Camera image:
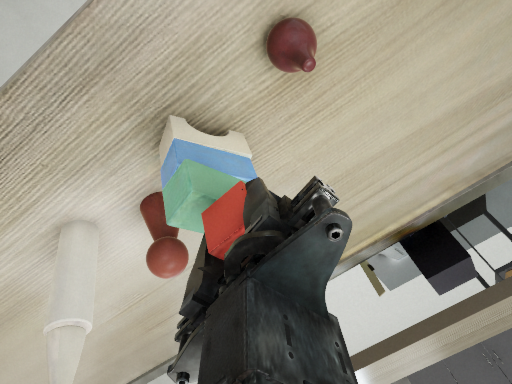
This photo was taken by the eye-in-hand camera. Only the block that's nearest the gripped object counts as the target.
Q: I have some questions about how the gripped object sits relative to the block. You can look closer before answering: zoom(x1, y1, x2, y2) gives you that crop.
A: zoom(140, 80, 360, 300)
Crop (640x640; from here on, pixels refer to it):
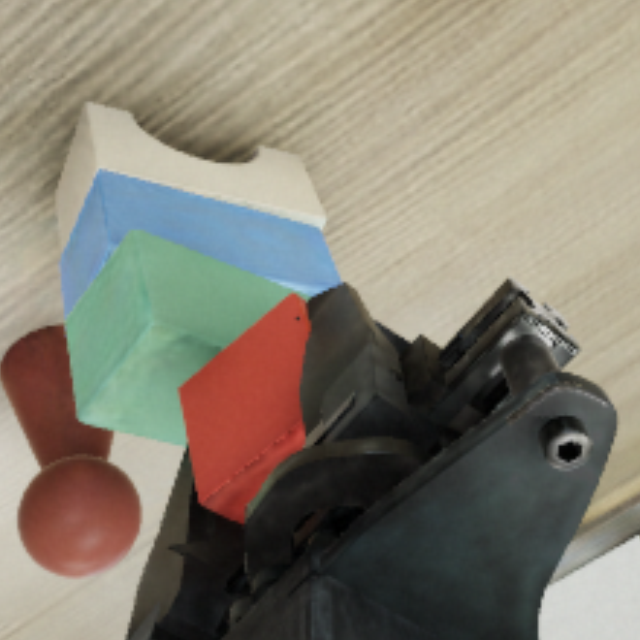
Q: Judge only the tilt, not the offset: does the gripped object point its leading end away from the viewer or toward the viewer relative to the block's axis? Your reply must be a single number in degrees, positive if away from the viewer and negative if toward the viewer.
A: 7
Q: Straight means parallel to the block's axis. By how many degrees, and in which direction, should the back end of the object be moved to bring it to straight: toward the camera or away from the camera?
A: 7°, away from the camera
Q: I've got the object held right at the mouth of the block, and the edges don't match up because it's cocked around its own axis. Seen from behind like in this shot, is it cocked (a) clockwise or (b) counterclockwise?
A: a
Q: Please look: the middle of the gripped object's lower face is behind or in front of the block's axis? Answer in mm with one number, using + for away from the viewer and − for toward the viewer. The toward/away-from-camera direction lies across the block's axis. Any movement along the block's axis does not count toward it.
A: -12.3
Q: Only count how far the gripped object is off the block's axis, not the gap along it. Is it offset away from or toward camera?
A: Toward
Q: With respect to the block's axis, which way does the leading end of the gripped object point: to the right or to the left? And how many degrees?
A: 0°
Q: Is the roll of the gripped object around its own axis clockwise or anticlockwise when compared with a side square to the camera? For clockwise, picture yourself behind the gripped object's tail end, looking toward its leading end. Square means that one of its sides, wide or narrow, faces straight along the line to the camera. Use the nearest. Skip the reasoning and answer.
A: anticlockwise
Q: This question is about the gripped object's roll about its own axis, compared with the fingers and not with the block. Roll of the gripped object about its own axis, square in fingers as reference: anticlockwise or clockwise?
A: clockwise
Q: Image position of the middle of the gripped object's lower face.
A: [285, 374]
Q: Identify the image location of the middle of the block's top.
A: [237, 410]
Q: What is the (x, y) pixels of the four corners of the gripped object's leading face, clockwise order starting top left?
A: [176, 388], [287, 285], [389, 362], [284, 452]
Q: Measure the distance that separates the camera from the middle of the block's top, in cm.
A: 19.4 cm
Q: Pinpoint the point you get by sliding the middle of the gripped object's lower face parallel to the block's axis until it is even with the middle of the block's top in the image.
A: [279, 355]
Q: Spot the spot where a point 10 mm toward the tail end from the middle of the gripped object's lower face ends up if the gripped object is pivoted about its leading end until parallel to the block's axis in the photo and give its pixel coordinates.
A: [298, 413]
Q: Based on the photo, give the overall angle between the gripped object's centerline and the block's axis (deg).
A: 7
